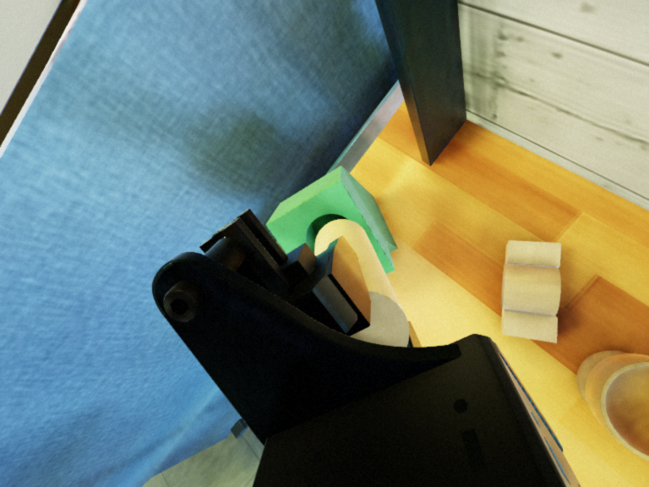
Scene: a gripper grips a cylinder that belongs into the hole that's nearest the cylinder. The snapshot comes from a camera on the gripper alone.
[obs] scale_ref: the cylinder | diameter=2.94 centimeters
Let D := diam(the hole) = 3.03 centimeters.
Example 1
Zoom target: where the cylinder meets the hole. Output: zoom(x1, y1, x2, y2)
zoom(270, 190, 390, 310)
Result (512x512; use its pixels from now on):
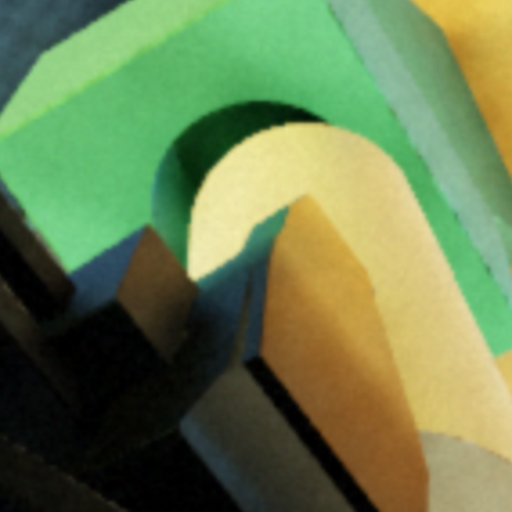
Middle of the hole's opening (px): (261, 207)
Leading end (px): (305, 235)
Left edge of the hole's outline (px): (150, 201)
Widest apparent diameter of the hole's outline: 223 px
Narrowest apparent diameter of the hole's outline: 207 px
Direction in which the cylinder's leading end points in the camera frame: [-0.01, -0.29, 0.96]
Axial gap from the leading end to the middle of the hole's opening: 11.9 mm
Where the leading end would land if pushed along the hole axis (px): (305, 202)
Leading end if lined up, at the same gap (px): (258, 241)

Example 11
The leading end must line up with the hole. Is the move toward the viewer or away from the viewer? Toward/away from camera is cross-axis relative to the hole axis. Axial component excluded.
Away

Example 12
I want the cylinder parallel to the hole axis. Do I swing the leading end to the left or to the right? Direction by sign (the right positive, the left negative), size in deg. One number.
4

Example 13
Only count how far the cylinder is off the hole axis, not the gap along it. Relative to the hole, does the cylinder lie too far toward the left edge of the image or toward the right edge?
It lies too far toward the right edge.

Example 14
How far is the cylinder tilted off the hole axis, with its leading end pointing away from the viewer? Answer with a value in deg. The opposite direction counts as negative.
5

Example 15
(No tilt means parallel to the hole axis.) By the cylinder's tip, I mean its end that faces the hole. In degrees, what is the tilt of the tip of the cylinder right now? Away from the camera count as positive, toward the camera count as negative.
+5°
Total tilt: 6°
